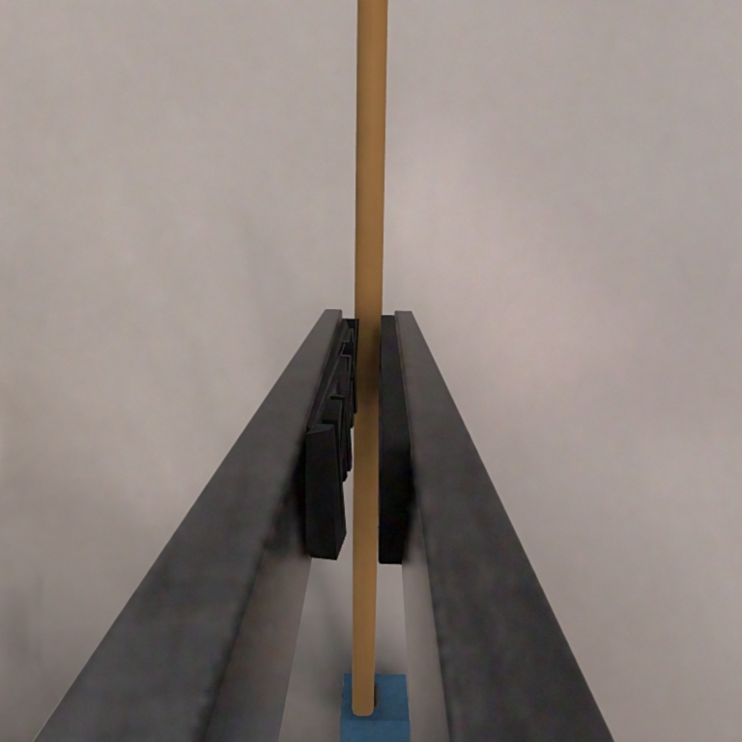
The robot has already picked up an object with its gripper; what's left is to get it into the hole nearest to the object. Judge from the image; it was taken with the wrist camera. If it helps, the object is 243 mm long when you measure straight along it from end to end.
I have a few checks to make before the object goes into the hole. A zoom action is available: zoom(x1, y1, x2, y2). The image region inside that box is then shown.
zoom(280, 582, 440, 742)
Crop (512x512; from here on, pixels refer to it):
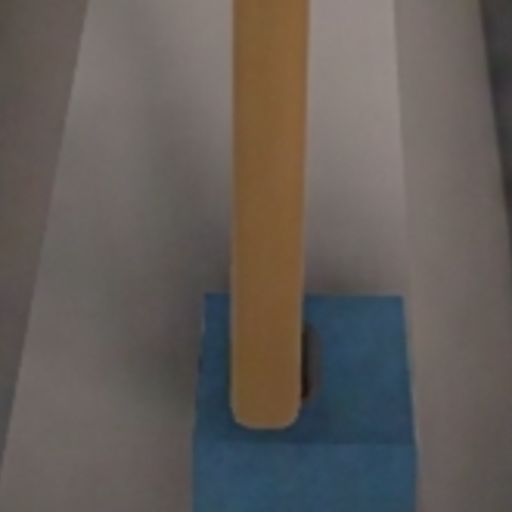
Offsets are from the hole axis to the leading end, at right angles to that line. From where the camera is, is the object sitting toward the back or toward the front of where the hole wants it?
front
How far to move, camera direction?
10.1 mm away from the camera.
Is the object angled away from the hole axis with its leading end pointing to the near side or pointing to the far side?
far side
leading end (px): [265, 395]
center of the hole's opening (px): [275, 361]
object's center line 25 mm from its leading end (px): [268, 216]
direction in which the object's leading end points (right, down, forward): [-0.02, 0.96, 0.29]
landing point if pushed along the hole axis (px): [265, 457]
